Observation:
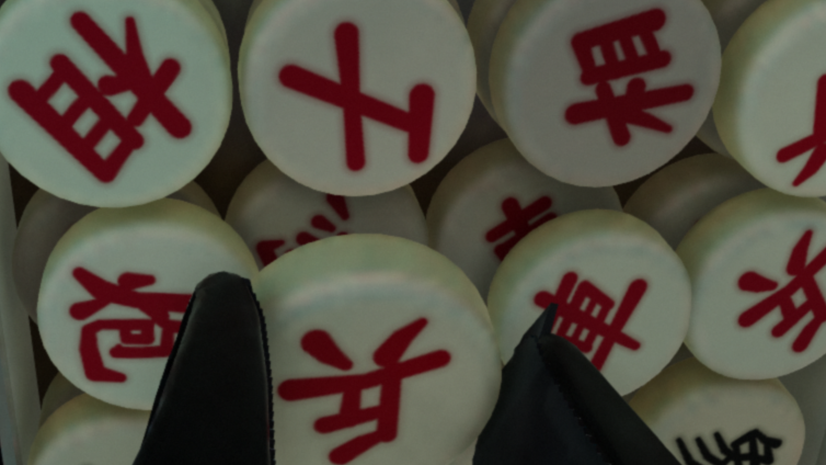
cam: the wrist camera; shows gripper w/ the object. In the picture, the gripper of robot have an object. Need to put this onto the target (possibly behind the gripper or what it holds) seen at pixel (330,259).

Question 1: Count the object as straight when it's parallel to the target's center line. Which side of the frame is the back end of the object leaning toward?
Left
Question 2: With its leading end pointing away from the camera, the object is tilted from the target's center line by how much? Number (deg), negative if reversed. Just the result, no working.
-3
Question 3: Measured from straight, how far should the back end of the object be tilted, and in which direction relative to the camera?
3°, toward the camera
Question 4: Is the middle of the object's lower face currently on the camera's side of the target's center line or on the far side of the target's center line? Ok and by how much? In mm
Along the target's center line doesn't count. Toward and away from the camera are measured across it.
Camera's side, 8.2 mm
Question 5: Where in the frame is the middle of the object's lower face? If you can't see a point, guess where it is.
(356, 340)
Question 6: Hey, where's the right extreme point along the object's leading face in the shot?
(485, 311)
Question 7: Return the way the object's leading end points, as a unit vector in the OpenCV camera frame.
[-0.12, -0.54, 0.83]
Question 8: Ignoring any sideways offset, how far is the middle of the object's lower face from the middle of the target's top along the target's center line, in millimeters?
31.9 mm
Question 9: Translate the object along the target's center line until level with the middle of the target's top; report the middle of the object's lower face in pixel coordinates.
(320, 202)
